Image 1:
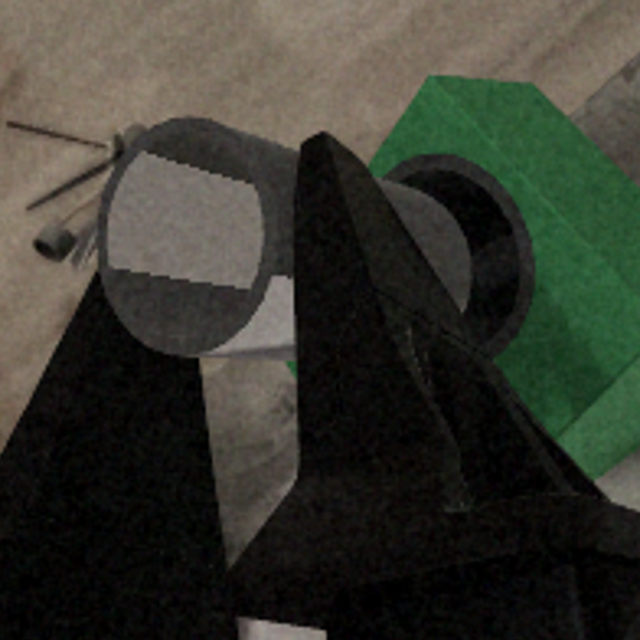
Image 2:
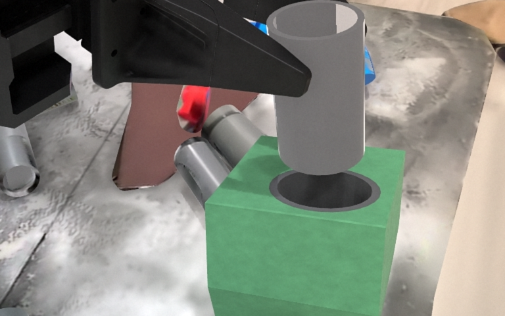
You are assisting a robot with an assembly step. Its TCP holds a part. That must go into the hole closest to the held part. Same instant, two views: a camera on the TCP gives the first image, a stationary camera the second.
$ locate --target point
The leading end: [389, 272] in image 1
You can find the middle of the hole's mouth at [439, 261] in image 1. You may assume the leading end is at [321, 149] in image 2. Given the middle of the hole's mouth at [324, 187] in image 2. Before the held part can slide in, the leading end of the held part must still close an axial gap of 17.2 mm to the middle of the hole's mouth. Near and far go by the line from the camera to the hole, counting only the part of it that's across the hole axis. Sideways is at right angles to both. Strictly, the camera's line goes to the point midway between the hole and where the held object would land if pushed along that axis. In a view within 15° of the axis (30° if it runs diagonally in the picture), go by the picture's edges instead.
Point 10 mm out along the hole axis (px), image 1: [407, 266]
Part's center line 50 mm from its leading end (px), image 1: [215, 241]
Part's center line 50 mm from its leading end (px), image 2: [316, 38]
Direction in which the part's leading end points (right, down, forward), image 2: [0.10, 0.79, 0.60]
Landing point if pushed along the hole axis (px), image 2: [319, 188]
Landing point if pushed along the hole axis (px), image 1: [447, 264]

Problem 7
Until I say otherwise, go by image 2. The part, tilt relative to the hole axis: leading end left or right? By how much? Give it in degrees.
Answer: Right, 4°

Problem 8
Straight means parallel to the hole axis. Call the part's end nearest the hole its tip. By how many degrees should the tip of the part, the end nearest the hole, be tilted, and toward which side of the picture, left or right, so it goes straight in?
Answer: 4° to the left

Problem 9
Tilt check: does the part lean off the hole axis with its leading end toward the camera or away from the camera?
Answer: Away

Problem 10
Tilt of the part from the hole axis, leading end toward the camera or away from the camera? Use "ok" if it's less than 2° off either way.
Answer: Away
